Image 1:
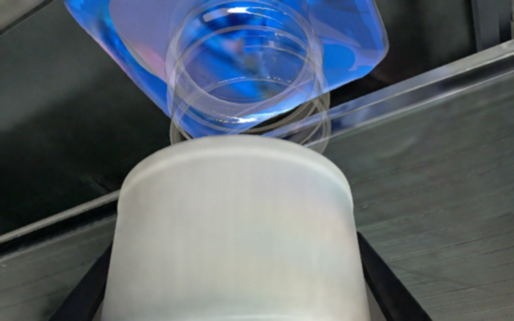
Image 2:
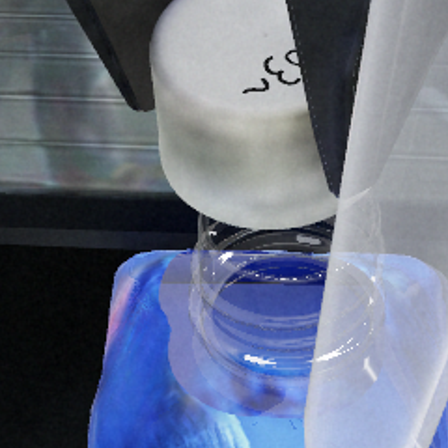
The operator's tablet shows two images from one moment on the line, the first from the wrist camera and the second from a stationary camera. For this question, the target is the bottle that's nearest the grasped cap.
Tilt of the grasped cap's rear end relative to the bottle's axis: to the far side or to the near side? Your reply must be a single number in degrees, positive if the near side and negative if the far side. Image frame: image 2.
4
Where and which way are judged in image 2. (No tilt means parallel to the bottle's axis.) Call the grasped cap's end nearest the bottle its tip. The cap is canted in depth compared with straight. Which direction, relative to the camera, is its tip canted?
Away from the camera
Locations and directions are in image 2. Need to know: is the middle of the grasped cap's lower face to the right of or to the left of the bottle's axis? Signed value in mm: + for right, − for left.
-2.6
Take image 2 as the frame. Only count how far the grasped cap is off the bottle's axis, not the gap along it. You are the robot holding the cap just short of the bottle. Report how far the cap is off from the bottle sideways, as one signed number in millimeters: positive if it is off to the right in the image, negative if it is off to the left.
-2.6 mm
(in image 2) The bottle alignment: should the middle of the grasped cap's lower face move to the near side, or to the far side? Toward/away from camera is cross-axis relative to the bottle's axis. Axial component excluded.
Near side
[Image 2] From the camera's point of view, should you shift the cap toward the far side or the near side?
The near side
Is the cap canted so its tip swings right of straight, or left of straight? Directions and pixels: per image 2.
Right
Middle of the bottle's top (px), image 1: (250, 141)
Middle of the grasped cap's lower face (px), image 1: (237, 207)
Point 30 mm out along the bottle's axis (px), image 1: (255, 275)
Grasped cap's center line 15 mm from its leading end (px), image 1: (237, 289)
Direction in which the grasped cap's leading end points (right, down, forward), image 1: [-0.03, -0.79, 0.61]
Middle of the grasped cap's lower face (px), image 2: (274, 144)
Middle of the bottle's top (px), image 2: (289, 215)
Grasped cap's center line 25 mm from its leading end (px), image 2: (265, 37)
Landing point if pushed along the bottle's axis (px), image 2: (275, 210)
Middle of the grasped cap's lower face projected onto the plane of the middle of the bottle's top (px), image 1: (236, 142)
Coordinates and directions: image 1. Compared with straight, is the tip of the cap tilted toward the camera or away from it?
The tip is tilted 4° toward the camera.
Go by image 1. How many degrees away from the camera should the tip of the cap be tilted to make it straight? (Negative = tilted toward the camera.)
4°
